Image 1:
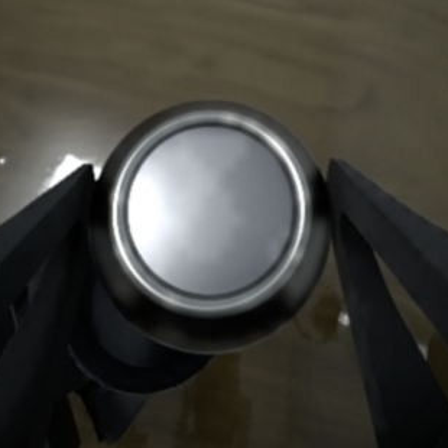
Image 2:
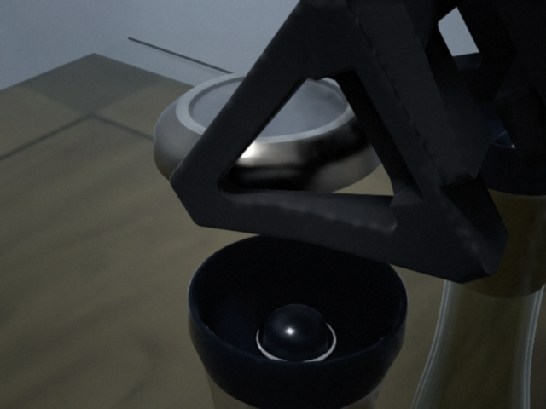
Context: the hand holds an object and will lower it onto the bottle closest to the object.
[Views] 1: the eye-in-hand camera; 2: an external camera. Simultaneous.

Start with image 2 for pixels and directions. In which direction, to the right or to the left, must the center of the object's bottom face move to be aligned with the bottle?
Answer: right

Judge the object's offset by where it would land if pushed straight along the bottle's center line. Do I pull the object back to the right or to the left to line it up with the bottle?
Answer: right

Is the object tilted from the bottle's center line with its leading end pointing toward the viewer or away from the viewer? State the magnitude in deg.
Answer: toward, 2 degrees

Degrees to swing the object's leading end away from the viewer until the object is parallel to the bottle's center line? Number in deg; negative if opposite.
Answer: 2

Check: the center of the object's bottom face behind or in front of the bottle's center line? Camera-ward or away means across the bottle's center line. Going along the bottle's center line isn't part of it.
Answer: behind

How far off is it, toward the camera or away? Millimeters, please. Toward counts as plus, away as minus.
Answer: -25.2 mm

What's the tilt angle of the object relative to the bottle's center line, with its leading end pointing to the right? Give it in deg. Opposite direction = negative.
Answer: 4

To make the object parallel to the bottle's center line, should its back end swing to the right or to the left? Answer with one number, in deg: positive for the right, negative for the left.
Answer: 4
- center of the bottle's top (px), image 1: (148, 281)
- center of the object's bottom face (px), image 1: (210, 212)
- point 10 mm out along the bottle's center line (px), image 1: (143, 281)
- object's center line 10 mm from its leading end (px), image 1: (210, 203)
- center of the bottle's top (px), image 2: (297, 291)
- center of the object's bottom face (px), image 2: (270, 146)
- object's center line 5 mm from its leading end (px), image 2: (269, 129)
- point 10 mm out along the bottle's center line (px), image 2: (299, 260)
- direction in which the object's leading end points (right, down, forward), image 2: [0.05, 0.87, 0.49]
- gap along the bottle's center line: 30.4 mm
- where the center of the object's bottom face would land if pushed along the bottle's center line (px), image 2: (268, 238)
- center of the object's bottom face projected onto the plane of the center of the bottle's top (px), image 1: (212, 224)
